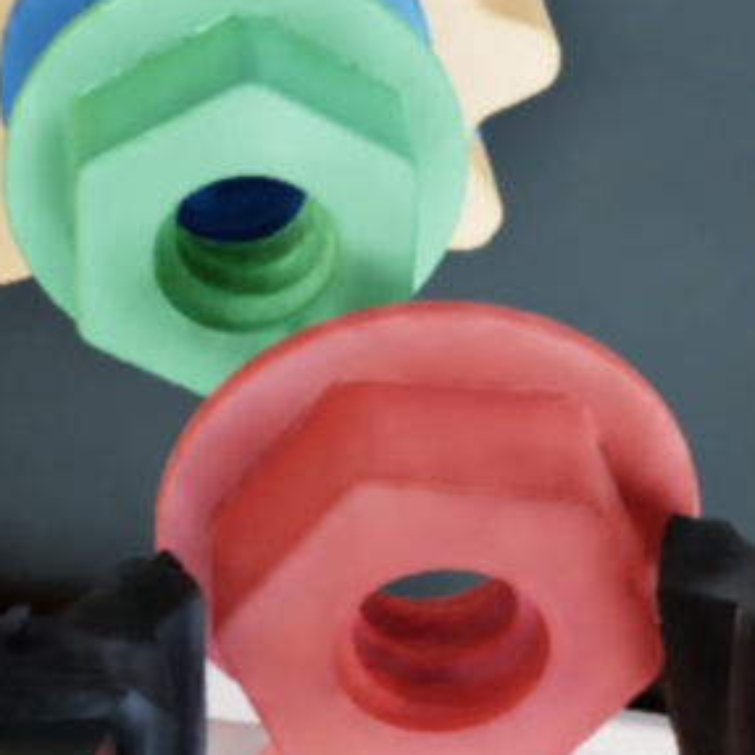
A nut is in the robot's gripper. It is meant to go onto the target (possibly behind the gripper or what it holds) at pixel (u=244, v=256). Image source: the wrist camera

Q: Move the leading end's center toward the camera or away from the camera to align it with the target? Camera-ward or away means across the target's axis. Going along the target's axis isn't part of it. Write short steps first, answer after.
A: Leading end at (426, 518), target at (244, 256)
Gap along the axis ≈ 22.6 mm
Pushed straight on, it lands at (387, 322)
Its miss has a component of 86.0 px away from the camera
Scale that way ≈ 11.82 px/mm
Offset = 86.0 / 11.82 = 7.3 mm
Final answer: Toward
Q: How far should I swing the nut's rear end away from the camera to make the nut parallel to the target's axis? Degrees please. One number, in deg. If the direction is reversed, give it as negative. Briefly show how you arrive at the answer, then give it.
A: Leading end at (426, 518)
10 mm back along its center line: (438, 624)
If it were straight, that would be at (446, 622)
The difference has a component of 0.8 px away from the camera
At about 12.51 px/mm, that's 0.8 / 12.51 = 0.1 mm
Its rear end leans asin(0.1 / 10) = 1° that way, so its leading end points toward the camera
Final answer: -1
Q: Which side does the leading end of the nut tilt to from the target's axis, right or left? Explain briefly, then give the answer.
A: Leading end at (426, 518)
10 mm back along its center line: (438, 624)
If it were straight, that would be at (446, 622)
The difference has a component of 8.0 px left
At about 16.57 px/mm, that's 8.0 / 16.57 = 0.5 mm
Its rear end leans asin(0.5 / 10) = 3° that way, so its leading end points right
Final answer: Right
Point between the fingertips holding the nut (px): (418, 574)
